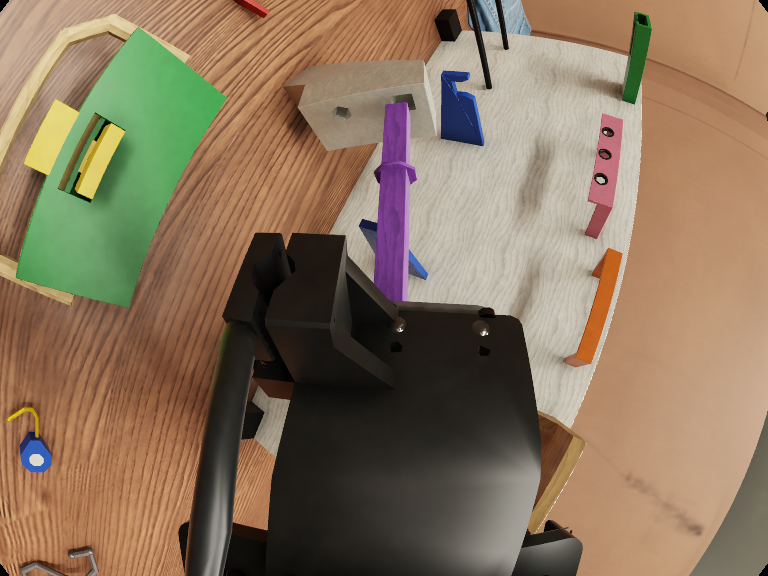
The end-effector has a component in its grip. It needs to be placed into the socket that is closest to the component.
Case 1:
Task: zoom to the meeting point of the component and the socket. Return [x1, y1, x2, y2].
[360, 70, 460, 170]
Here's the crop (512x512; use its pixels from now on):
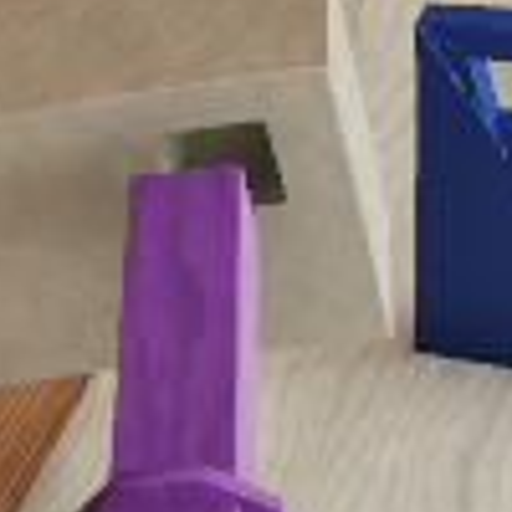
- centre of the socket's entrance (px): (219, 169)
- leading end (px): (195, 207)
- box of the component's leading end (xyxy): [130, 161, 258, 250]
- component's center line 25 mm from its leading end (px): (190, 343)
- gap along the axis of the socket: 8 mm
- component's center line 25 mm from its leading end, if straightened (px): (186, 344)
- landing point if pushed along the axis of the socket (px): (198, 166)
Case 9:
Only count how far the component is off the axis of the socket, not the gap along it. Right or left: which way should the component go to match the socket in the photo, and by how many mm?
Right, 3 mm
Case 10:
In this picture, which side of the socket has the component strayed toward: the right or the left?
It has strayed toward the left.
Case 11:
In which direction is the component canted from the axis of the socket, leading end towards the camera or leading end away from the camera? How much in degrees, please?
0 degrees
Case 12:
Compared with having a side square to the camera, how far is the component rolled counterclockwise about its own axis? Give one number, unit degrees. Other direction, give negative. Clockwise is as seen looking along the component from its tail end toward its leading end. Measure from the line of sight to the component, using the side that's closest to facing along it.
12
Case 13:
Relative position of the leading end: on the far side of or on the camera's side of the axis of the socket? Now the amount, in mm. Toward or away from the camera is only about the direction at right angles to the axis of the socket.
0 mm
